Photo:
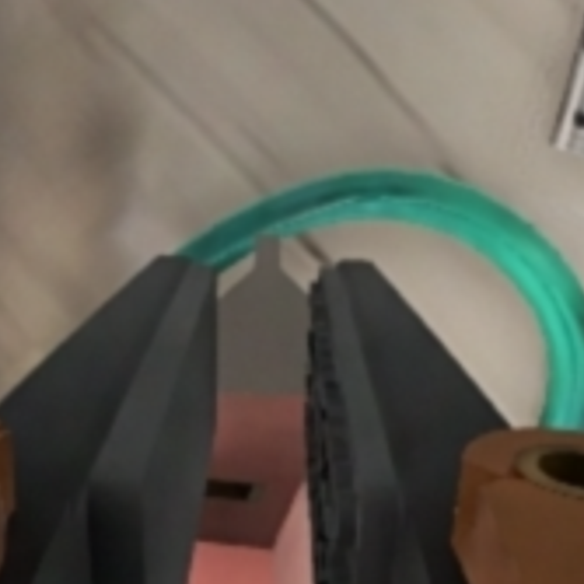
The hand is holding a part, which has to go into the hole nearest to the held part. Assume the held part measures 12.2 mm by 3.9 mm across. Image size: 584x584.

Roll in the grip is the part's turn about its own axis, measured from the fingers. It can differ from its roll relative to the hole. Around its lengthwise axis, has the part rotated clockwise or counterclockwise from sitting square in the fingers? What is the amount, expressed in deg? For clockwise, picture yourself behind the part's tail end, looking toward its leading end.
11° clockwise
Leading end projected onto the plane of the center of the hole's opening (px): [259, 484]
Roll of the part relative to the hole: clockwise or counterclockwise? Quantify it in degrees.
0°
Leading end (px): [260, 394]
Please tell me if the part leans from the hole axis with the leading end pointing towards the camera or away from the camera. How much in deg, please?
17° towards
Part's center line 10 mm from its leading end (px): [262, 308]
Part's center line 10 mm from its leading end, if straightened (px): [260, 311]
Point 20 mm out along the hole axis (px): [194, 325]
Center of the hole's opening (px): [198, 486]
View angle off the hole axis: 65°
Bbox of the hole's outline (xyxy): [141, 474, 255, 500]
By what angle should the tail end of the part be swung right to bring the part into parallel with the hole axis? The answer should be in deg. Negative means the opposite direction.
-2
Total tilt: 17°
